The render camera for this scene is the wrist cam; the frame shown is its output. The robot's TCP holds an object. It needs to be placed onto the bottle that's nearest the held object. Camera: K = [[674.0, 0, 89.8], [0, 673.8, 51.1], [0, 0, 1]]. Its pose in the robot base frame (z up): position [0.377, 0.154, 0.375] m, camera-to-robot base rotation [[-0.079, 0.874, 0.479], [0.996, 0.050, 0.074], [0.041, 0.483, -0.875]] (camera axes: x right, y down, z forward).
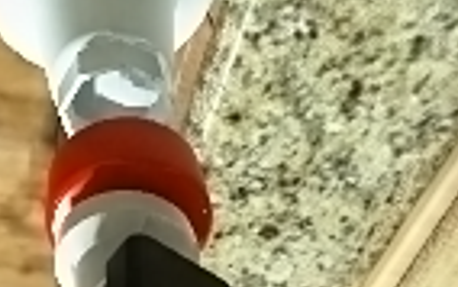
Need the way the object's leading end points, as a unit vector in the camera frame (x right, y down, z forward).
[-0.01, -0.41, 0.91]

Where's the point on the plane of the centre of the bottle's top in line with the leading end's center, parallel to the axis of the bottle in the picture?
(117, 130)

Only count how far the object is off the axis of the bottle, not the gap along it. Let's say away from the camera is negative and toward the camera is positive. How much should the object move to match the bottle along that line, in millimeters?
+5 mm

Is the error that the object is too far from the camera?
Yes

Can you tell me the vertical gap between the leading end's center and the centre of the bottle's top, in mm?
20 mm

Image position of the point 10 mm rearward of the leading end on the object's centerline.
(127, 213)

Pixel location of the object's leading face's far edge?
(132, 244)

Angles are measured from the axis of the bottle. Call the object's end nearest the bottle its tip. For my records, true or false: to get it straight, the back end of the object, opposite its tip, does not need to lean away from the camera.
False

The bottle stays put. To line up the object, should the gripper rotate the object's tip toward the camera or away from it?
Rotate the tip 5° toward the camera.

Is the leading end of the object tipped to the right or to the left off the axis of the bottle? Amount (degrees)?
Right, 1°

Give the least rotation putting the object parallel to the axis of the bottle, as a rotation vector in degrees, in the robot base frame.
[-2, 4, 0]

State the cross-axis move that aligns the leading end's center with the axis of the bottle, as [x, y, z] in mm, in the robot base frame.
[-4.6, -0.6, 0.0]

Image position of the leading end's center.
(124, 184)

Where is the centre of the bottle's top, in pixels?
(117, 113)

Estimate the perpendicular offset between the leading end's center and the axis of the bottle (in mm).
5 mm
